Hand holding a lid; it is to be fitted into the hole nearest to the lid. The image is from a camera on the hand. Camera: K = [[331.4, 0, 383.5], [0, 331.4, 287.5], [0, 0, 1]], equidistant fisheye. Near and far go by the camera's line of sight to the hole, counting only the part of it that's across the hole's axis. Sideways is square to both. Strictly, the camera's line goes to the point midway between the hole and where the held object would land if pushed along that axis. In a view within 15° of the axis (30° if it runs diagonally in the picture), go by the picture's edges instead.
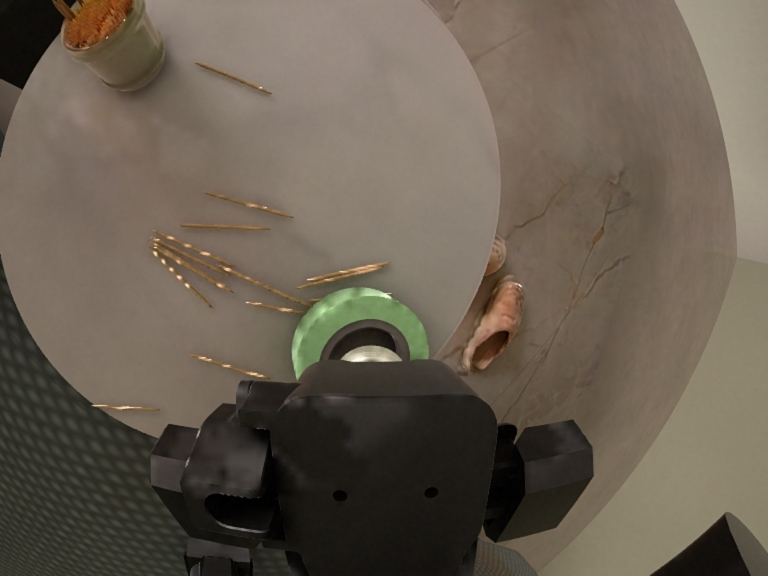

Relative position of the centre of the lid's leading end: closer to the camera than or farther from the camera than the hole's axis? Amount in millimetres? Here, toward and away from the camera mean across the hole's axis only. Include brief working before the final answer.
Leading end at (370, 378), hole at (366, 364)
Gap along the axis ≈ 10.2 mm
Pushed straight in, it lands at (366, 371)
Its miss has a component of 5.9 px farther from the camera
Scale that way ≈ 1.3 px/mm
Offset = 5.9 / 1.3 = 4.5 mm
Answer: 4.5 mm farther
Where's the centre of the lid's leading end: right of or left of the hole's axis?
Left
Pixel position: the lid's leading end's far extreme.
(388, 404)
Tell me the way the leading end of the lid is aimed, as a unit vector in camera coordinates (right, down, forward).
[-0.06, -0.25, 0.97]
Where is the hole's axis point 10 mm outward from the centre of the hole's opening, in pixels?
(370, 371)
